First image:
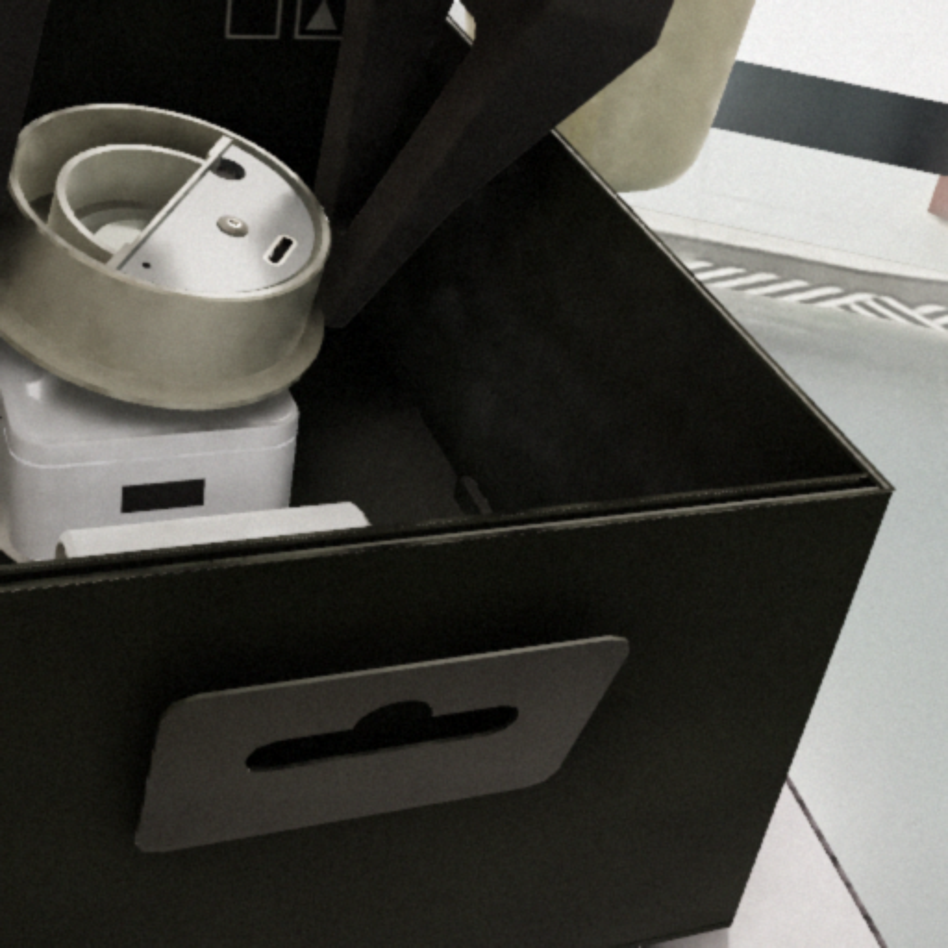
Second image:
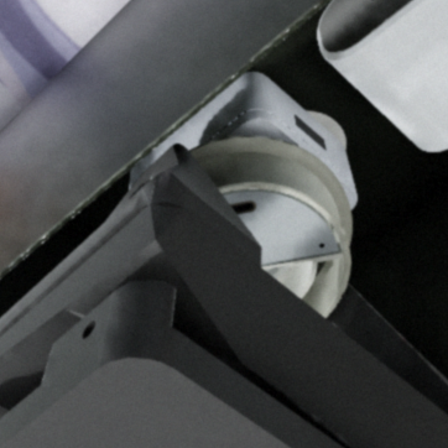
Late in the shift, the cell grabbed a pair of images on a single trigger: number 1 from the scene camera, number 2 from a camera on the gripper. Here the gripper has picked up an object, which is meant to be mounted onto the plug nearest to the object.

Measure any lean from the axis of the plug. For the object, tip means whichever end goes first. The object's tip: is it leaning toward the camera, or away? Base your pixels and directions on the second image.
away

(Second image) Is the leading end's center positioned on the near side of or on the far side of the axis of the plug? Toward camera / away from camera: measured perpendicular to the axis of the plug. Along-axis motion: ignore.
Near side

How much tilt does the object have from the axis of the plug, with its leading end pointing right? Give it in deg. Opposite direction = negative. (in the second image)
-1

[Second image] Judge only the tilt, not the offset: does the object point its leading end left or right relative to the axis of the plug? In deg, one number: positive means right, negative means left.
-1

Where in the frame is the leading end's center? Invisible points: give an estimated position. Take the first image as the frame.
[146, 293]

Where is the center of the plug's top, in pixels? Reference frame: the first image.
[129, 341]

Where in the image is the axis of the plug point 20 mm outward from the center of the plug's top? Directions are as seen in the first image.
[134, 231]

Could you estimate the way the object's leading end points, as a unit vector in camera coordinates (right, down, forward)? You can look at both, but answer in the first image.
[-0.34, 0.71, 0.61]

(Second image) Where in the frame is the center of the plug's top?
[241, 213]

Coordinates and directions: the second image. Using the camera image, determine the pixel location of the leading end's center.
[244, 231]

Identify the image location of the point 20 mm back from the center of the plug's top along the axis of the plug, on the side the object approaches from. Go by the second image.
[245, 266]

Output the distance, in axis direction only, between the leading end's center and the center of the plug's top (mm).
10.0

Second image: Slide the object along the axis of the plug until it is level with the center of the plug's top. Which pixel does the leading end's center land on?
[242, 205]

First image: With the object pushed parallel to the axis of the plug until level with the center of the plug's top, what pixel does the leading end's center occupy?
[144, 347]

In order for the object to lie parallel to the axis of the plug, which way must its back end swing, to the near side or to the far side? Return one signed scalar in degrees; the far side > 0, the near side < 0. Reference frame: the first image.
7
